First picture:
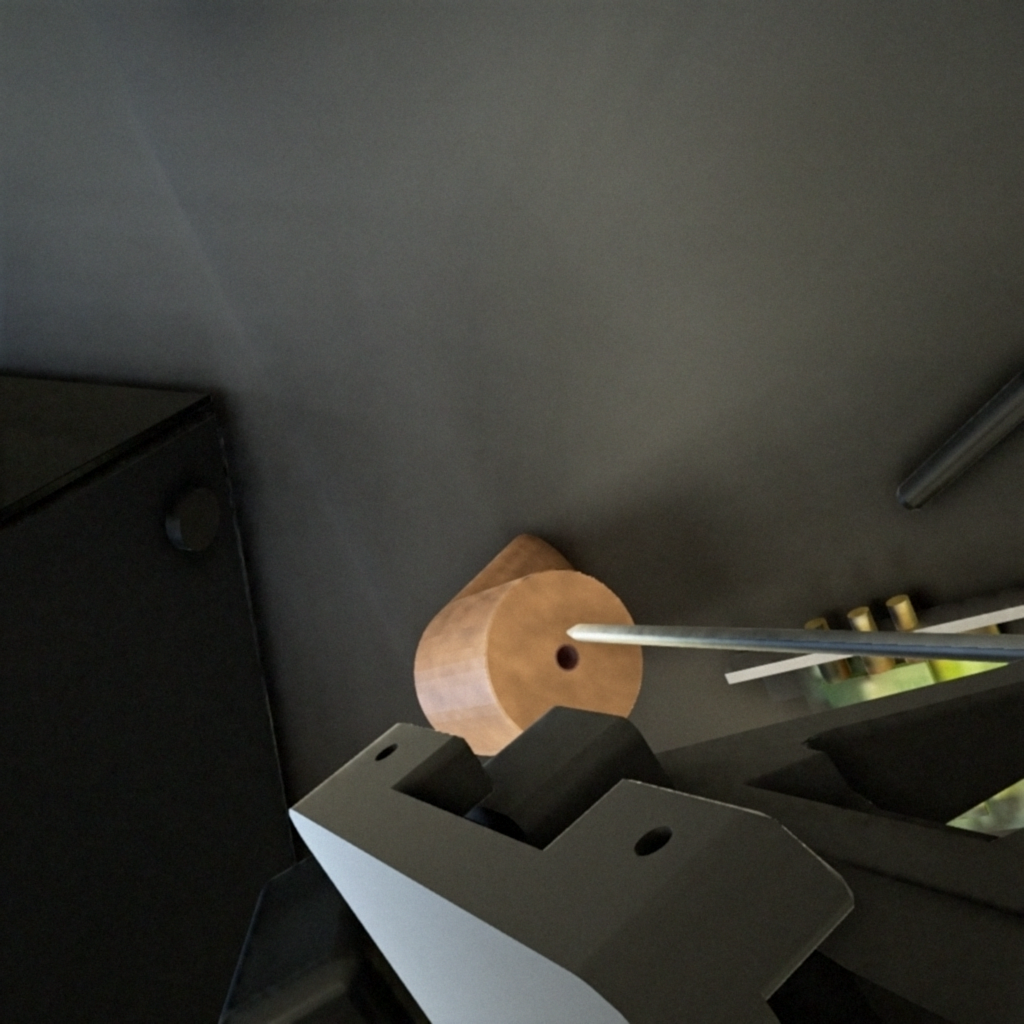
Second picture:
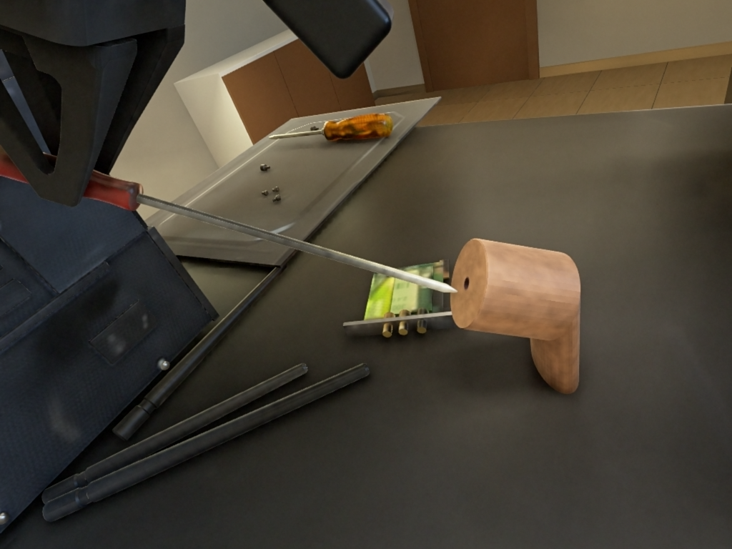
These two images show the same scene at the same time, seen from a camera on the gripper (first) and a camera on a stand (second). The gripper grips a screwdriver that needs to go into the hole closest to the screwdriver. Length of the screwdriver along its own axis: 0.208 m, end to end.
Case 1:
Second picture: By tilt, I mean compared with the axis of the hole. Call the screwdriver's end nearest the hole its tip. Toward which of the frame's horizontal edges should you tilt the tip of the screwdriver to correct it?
Toward the top edge
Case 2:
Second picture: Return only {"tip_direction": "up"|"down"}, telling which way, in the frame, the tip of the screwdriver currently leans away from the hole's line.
{"tip_direction": "down"}
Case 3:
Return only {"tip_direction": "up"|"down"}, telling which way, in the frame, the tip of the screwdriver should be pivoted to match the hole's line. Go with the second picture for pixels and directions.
{"tip_direction": "up"}
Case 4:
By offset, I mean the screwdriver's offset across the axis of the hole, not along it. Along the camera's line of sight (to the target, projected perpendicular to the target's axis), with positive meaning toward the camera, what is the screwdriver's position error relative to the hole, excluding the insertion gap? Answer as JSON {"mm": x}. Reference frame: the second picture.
{"mm": 4.0}
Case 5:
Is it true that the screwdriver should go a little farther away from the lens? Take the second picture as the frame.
Yes
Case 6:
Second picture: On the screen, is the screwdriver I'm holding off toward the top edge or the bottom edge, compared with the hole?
bottom
